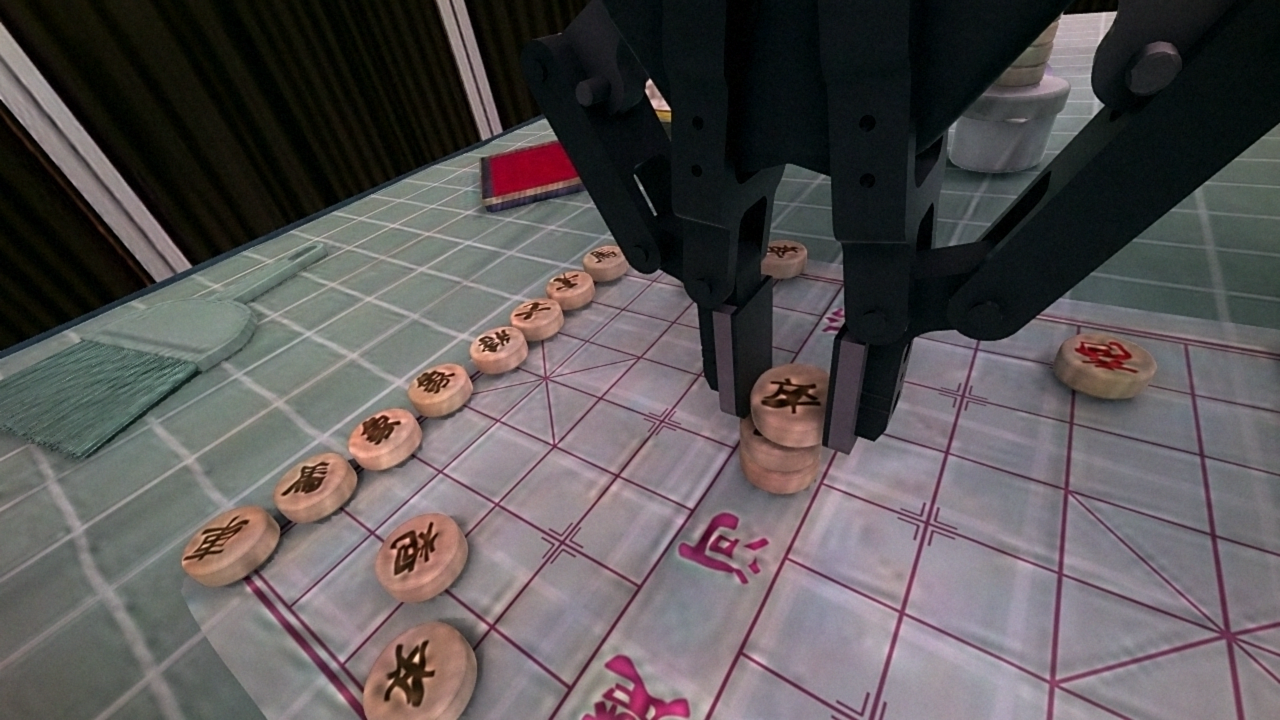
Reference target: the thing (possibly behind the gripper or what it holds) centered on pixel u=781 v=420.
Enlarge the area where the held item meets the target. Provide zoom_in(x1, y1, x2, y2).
zoom_in(710, 330, 900, 520)
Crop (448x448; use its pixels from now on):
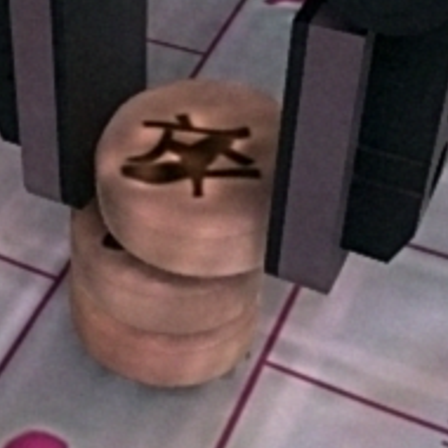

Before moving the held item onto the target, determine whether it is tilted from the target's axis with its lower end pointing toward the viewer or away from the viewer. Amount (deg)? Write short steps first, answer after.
If it were straight, the held item would be seen about 45° from end-on
It's seen about 40° from end-on
Its upper end leans 45 - 40 = 5° toward the viewer, so its lower end points away from the viewer
=> away, 5°

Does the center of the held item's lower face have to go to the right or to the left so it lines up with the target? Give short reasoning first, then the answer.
Lower end at [201, 200], target at [167, 213]
Gap along the axis ≈ 4.8 mm
Pushed straight on, it lands at [200, 227]
Its miss has a component of 32.9 px to the right
Scale that way ≈ 8.15 px/mm
Offset = 32.9 / 8.15 = 4.0 mm
=> left

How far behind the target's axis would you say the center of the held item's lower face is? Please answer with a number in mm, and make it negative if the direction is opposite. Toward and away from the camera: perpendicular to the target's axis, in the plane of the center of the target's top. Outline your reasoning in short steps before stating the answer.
Lower end at [201, 200], target at [167, 213]
Gap along the axis ≈ 4.8 mm
Pushed straight on, it lands at [200, 227]
Its miss has a component of 11.4 px toward the viewer
Scale that way ≈ 5.66 px/mm
Offset = 11.4 / 5.66 = 2.0 mm
=> -2.0

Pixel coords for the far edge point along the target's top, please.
[171, 147]

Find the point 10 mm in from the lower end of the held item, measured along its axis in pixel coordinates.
[201, 146]

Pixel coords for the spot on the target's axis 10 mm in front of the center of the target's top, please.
[169, 157]
